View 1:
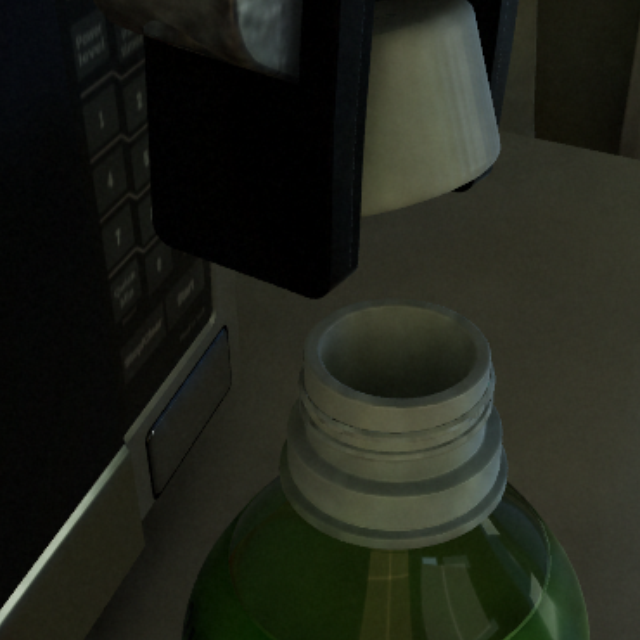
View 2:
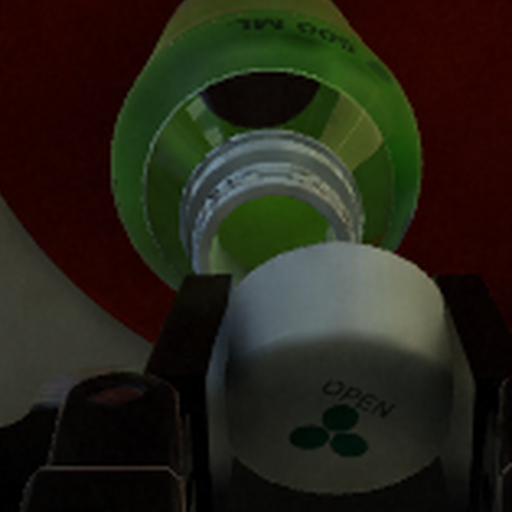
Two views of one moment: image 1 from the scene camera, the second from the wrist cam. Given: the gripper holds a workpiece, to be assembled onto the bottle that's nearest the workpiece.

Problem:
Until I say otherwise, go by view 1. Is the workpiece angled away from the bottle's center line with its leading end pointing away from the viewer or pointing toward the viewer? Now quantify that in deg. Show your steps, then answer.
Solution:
If it were straight, the workpiece would be seen about 62° from end-on
It's seen about 76° from end-on
Its rear end leans 76 - 62 = 14° away from the viewer, so its leading end points toward the viewer
Answer: 14° toward
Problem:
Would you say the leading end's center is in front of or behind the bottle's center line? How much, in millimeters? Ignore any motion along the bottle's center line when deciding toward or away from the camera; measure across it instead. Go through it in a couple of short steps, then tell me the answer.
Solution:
View 1: leading end at (373, 180), bottle at (398, 349)
View 2: leading end at (336, 326), bottle at (275, 258)
Let g be the gap along the axis, d the offset away from view 1's camera, and s the offset to the right in view 1
s ≈ -3.5 mm
In view 1 it looks 19.0 mm out along the axis: 0.81 g + 0.59 d + 0.01 s = 19.0
In view 2 it looks 7.2 mm across the axis (right is positive): -0.91 d - 0.42 s = 7.2
Solving: g = 28.1 mm, d = -6.3 mm
Answer: 6.3 mm in front
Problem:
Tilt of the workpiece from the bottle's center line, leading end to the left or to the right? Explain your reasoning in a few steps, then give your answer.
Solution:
Leading end at (373, 180)
10 mm back along its center line: (351, 92)
If it were straight, that would be at (374, 97)
The difference has a component of 22.8 px to the left
At about 9.24 px/mm, that's 22.8 / 9.24 = 2.5 mm
Its rear end leans asin(2.5 / 10) = 14° that way, so its leading end points to the right
Answer: Right
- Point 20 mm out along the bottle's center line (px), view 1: (402, 216)
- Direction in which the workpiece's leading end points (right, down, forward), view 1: [0.18, 0.87, 0.45]
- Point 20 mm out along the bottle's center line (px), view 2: (279, 305)
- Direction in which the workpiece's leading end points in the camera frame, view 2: [0.03, -0.47, 0.88]
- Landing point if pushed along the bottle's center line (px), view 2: (320, 257)
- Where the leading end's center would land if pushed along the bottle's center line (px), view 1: (370, 377)
